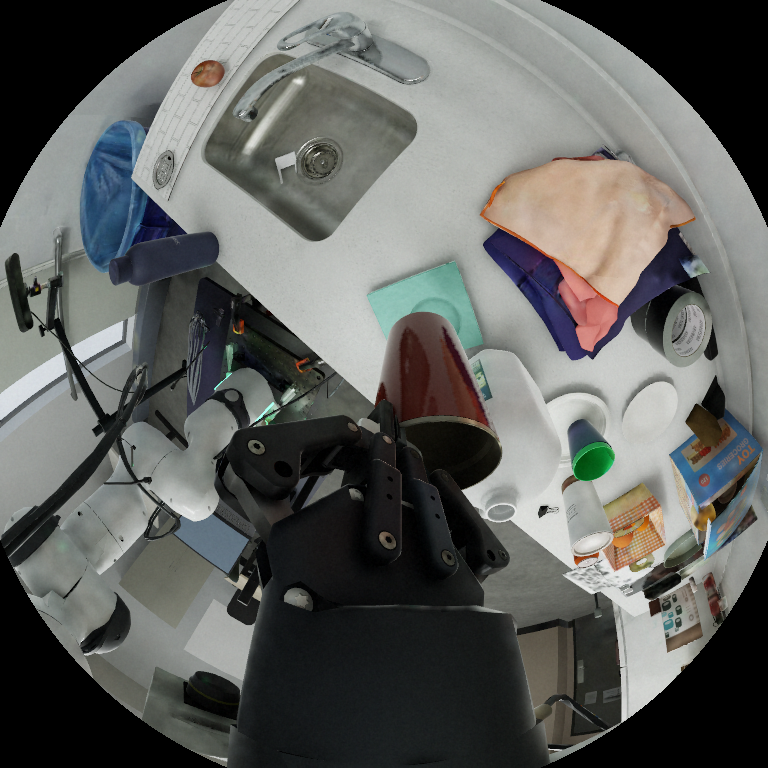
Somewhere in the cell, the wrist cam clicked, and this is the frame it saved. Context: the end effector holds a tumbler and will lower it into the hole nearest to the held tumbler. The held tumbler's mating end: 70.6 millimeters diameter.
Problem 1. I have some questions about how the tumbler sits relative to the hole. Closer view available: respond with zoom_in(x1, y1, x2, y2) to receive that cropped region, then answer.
zoom_in(270, 200, 550, 480)
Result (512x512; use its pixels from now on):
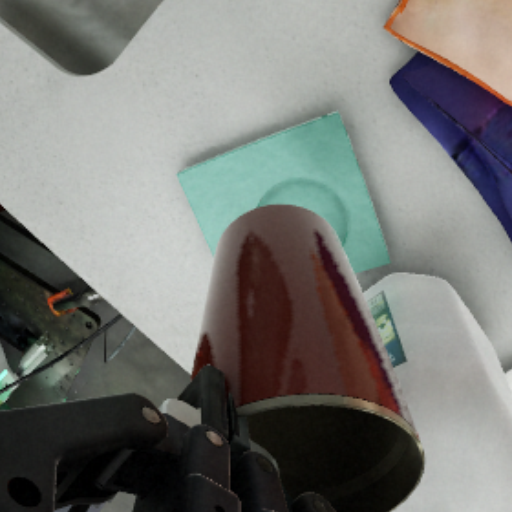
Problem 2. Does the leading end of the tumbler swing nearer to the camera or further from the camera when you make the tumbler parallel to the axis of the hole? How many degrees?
Further, 9.9°
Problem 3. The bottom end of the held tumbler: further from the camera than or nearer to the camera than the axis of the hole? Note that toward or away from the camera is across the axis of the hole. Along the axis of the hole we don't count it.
Nearer
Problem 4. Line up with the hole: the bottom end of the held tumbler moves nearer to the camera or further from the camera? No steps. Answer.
Further
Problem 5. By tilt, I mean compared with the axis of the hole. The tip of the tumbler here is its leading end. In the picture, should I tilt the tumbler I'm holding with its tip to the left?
No
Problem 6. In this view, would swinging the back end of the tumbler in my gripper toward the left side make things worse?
No
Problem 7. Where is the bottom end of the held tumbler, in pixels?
[278, 259]
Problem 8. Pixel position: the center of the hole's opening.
[301, 224]
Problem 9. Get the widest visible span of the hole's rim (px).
95 px
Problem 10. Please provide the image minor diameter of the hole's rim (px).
89 px
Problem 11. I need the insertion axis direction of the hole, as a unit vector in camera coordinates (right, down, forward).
[0.24, -0.47, 0.85]
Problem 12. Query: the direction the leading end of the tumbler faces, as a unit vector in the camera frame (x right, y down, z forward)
[0.05, -0.66, 0.75]
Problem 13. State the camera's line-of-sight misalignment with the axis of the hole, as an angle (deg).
16.8°
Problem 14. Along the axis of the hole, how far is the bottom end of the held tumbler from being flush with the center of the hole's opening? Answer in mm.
Hard to tell at this size: probably 126 to 170 mm. A closer look would help.
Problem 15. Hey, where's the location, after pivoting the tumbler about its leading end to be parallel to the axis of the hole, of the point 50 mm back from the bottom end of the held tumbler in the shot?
[265, 296]
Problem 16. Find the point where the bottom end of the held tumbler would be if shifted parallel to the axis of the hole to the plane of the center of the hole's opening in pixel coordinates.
[299, 198]
